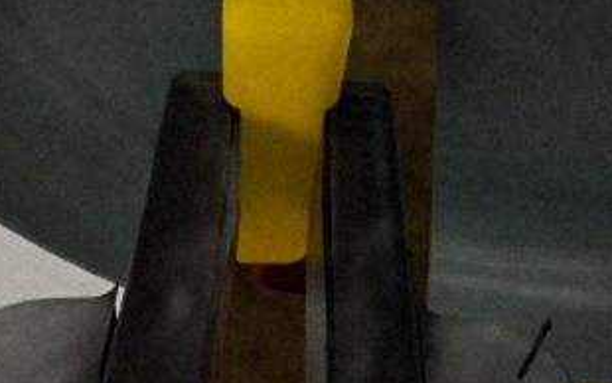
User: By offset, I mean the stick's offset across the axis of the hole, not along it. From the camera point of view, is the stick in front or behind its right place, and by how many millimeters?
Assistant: In front, 1.9 mm
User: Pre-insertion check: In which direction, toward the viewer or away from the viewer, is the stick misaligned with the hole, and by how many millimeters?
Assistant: Toward the viewer, 1.9 mm
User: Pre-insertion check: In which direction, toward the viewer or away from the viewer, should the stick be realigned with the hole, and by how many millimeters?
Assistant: Away from the viewer, 1.9 mm
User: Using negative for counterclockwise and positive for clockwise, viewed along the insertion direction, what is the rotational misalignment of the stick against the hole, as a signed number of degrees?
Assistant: -7°
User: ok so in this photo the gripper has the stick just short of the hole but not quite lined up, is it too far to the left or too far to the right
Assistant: too far to the left
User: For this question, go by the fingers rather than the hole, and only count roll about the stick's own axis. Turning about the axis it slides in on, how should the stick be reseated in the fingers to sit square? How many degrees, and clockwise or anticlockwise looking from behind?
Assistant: 3 degrees clockwise
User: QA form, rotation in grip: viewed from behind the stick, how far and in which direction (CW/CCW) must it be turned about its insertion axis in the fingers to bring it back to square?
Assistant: 3° CW
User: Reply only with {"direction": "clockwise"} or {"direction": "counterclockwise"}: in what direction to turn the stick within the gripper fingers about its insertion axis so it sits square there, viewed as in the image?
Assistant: {"direction": "clockwise"}
